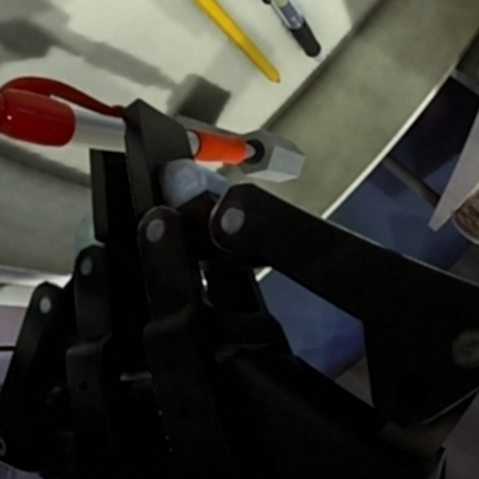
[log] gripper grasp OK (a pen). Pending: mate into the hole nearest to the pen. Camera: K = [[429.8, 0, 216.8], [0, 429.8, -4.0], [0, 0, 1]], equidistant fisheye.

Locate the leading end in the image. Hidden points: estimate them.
[250, 151]
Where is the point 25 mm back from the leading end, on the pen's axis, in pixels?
[226, 149]
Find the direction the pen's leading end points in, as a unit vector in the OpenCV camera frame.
[0.46, 0.36, 0.81]
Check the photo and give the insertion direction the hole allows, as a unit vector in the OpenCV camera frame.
[0.51, 0.44, 0.74]
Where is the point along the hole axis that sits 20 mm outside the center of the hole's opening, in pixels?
[231, 145]
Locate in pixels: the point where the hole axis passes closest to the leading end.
[251, 151]
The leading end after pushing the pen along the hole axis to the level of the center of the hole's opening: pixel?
[252, 152]
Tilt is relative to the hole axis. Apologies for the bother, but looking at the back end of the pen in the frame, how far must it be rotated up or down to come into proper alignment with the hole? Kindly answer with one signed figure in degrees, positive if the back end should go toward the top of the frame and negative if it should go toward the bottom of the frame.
+5°
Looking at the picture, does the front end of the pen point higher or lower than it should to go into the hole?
higher
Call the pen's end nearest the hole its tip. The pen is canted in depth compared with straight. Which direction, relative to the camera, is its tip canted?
Away from the camera
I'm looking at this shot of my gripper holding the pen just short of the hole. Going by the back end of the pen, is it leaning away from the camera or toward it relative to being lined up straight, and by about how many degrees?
Toward the camera, 5°
